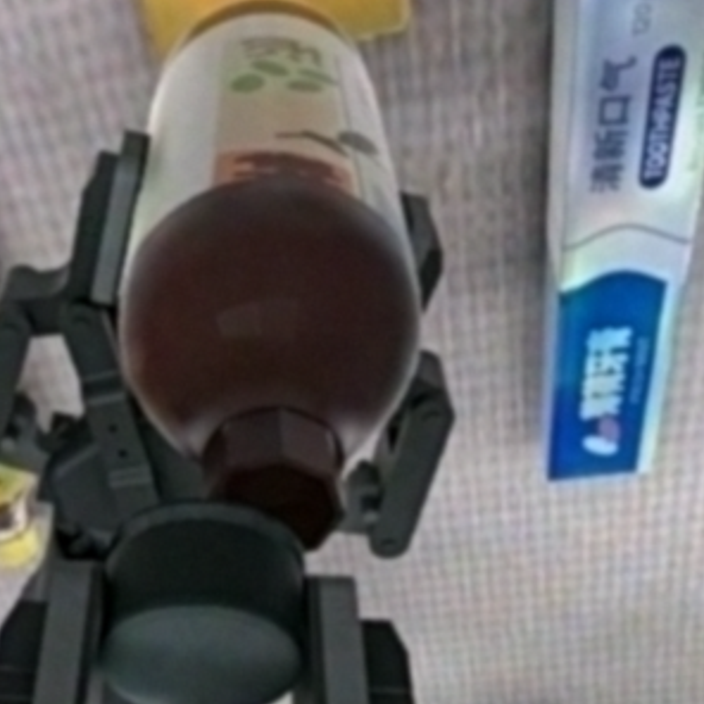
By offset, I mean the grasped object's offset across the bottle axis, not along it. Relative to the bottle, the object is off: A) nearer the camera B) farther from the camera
A
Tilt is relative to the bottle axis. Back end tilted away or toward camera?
away
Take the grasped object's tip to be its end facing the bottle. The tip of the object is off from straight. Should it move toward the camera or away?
away
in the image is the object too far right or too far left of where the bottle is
too far left
